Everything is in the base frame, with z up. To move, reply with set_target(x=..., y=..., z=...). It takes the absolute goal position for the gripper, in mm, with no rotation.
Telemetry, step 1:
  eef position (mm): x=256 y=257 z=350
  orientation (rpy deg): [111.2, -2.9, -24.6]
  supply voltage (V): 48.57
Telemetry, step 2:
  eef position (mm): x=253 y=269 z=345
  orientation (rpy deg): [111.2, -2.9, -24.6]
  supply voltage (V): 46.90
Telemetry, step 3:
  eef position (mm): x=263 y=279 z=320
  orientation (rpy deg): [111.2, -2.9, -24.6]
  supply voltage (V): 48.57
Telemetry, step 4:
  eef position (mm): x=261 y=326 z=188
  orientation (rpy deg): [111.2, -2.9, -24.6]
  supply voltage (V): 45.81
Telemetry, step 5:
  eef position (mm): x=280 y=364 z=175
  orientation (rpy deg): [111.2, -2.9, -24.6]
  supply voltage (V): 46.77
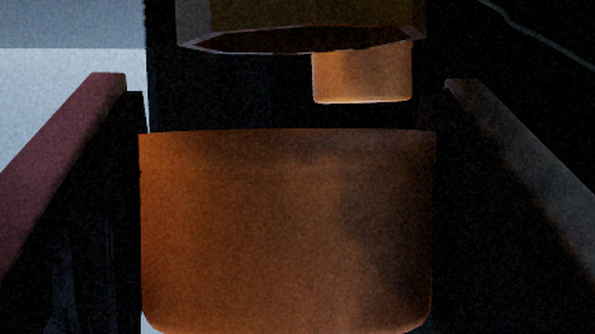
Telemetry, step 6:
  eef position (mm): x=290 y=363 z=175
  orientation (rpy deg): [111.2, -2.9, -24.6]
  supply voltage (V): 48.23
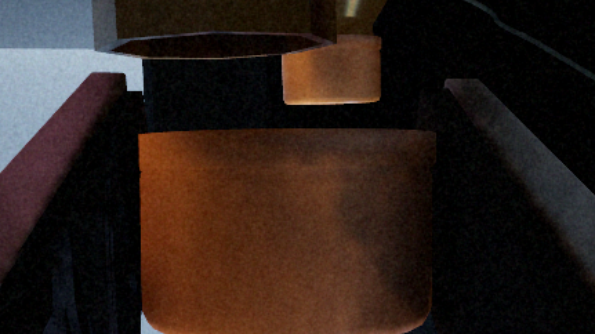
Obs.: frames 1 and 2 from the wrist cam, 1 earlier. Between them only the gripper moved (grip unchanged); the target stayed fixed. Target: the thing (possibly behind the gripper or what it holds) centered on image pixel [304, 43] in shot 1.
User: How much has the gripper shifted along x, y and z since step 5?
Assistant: x=10 y=-1 z=0
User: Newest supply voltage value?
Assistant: 48.23 V
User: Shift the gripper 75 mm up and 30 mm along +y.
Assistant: set_target(x=290, y=393, z=250)
